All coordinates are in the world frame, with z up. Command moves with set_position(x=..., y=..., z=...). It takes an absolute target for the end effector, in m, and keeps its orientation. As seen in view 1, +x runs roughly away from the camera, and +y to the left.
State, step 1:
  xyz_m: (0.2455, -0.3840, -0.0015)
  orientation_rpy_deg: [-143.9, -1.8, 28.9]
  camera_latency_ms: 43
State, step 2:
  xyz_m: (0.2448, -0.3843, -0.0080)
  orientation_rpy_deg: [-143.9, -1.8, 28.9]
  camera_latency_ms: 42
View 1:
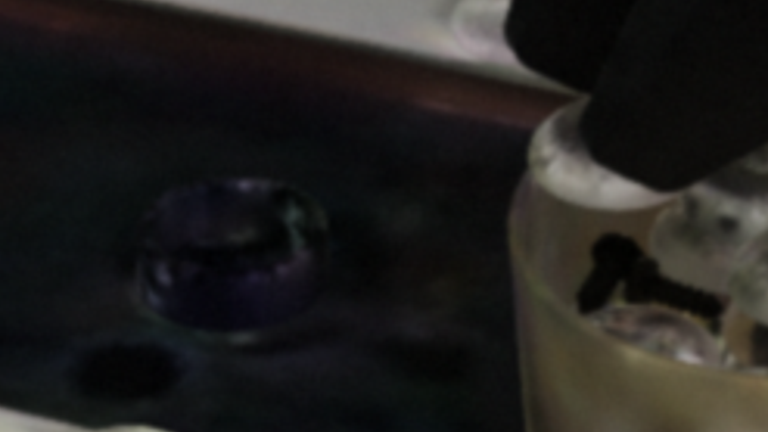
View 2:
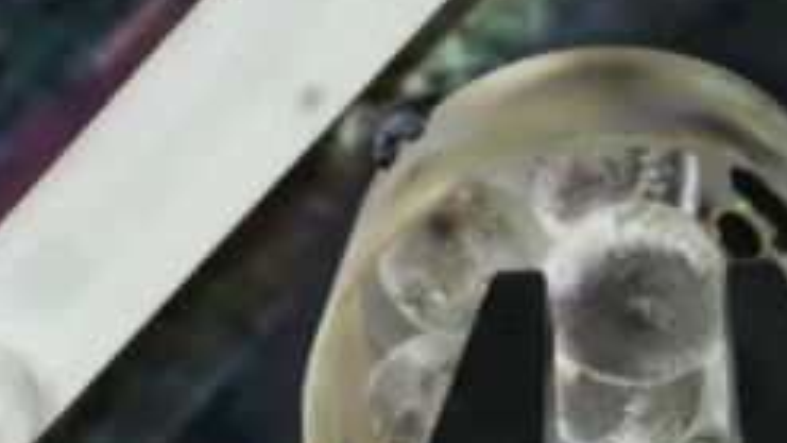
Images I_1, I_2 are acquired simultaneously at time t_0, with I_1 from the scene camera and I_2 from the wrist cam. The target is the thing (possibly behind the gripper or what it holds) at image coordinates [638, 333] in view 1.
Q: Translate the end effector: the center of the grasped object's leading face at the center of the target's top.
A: set_position(x=0.2448, y=-0.3864, z=-0.0259)
